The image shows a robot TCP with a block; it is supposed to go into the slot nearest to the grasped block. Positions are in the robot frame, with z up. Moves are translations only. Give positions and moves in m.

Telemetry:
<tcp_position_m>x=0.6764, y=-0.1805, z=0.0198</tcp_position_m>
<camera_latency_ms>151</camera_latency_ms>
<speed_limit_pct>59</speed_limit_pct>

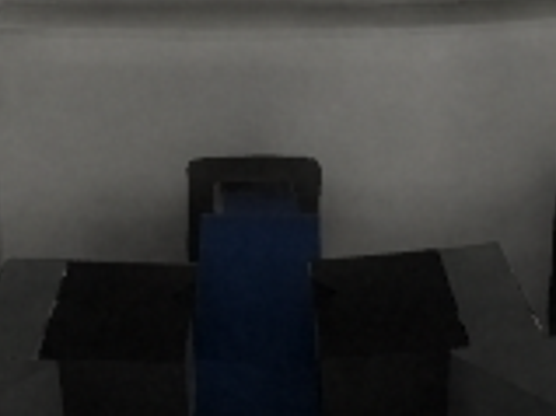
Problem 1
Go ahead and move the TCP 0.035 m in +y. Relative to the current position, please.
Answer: x=0.0000, y=0.0350, z=0.0000
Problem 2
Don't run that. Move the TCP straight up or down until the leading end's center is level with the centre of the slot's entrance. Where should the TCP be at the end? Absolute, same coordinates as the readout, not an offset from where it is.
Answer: x=0.6764, y=-0.1805, z=0.0167
